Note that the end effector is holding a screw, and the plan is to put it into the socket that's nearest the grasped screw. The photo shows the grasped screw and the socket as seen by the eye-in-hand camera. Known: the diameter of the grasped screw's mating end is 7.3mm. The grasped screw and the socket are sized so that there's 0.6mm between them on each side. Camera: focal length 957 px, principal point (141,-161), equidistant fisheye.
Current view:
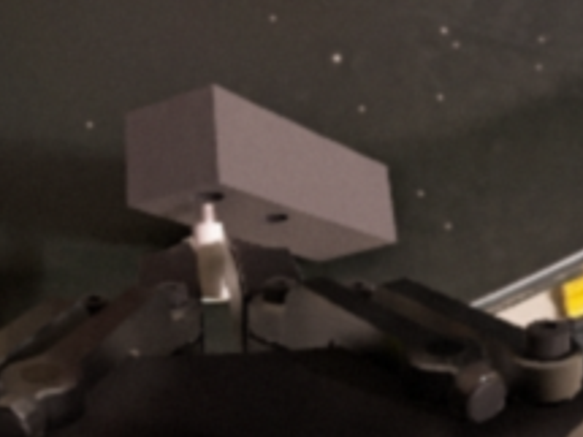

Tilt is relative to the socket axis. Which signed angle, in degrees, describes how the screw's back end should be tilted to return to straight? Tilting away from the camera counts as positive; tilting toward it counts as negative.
-8.7°

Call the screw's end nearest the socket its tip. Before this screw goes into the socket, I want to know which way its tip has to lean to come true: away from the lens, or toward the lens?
Away from the lens

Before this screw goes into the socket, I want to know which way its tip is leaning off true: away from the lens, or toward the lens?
Toward the lens
